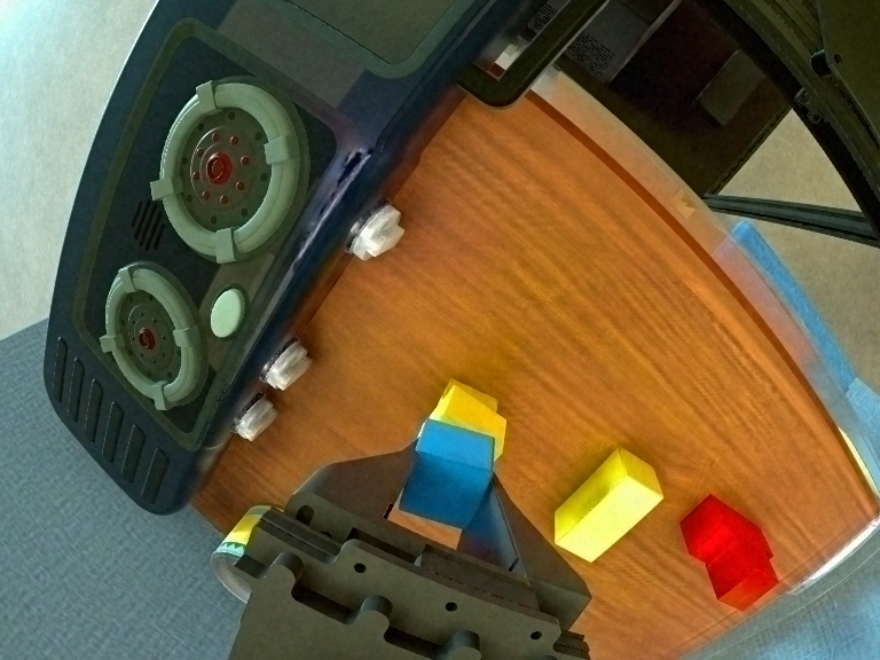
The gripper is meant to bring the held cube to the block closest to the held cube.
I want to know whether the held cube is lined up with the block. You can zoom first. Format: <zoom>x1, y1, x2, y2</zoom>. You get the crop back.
<zoom>380, 360, 540, 520</zoom>
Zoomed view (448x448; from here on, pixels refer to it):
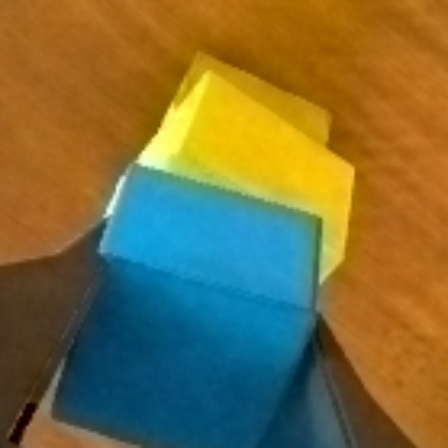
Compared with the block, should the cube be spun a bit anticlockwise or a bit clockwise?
clockwise
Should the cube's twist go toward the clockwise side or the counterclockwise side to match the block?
clockwise
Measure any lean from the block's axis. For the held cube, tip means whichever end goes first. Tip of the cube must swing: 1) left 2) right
2
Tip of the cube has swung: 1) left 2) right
1
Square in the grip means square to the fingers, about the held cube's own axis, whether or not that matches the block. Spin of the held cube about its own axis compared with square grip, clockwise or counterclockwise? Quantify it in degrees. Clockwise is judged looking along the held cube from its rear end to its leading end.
10° counterclockwise
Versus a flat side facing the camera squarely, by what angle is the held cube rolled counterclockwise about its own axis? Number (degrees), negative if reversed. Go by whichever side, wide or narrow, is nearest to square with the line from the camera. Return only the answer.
-4
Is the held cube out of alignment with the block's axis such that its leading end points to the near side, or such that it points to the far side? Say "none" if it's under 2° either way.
far side
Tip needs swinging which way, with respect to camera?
Toward the camera.
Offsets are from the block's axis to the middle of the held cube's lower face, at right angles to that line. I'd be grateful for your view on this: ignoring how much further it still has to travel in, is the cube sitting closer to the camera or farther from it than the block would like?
closer
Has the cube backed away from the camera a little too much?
No
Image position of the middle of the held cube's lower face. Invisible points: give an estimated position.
(201, 266)
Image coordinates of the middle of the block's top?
(208, 267)
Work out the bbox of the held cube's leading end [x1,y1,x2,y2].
[85, 157, 324, 368]
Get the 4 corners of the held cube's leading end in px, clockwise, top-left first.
(130, 157), (324, 214), (267, 368), (85, 313)
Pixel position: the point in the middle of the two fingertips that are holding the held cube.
(203, 302)
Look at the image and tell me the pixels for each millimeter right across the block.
6.6
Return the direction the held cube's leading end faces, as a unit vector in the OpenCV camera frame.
[0.14, -0.22, 0.97]
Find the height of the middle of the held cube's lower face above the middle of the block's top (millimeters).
2.9
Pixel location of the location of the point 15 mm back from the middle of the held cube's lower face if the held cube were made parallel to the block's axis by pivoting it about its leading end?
(182, 324)
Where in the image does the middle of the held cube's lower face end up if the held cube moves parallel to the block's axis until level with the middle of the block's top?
(204, 256)
